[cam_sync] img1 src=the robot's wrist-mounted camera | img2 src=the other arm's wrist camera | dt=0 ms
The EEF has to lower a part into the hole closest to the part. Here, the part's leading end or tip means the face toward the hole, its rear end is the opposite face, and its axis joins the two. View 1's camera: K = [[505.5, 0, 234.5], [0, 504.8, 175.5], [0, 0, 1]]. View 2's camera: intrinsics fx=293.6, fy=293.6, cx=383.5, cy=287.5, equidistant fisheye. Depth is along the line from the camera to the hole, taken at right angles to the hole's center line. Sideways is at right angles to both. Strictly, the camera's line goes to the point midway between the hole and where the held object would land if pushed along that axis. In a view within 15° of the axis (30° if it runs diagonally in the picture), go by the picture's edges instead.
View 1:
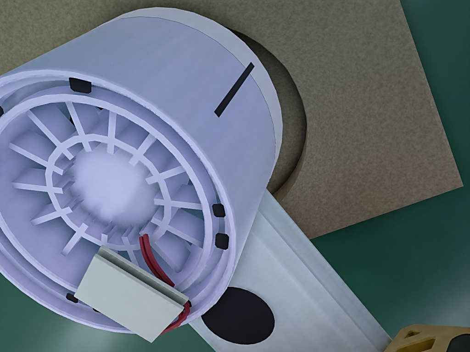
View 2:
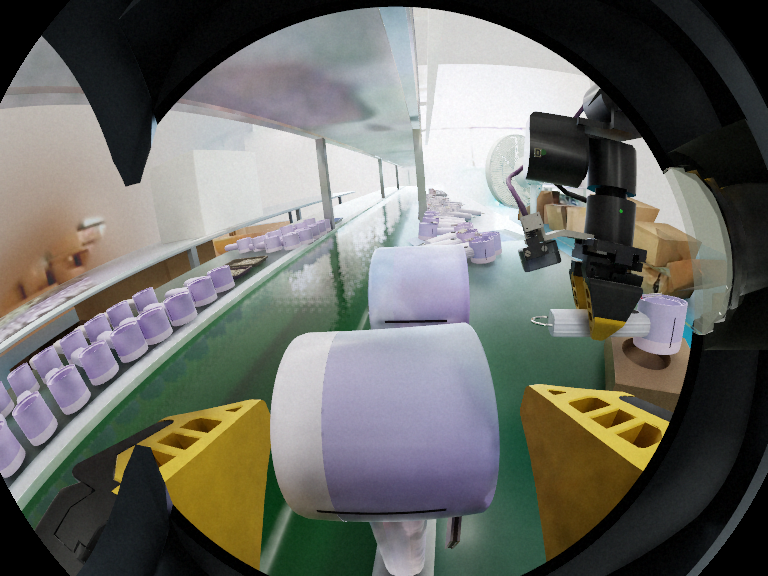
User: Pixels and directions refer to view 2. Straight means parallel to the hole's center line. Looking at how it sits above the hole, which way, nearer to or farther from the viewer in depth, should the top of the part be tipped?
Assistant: Toward the viewer

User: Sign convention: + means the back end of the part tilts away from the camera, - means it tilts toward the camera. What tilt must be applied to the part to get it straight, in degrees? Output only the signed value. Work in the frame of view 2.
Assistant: -8

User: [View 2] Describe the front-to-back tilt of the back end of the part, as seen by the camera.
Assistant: Leaning away from the camera

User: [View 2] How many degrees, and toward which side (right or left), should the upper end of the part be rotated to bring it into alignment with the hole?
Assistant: 9° to the right

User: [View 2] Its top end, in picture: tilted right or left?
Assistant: left

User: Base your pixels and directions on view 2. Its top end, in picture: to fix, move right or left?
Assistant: right

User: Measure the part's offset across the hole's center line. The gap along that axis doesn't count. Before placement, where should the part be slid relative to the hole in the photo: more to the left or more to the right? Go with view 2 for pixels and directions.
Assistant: It should be slid more to the left.

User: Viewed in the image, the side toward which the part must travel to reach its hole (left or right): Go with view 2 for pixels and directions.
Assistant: Left
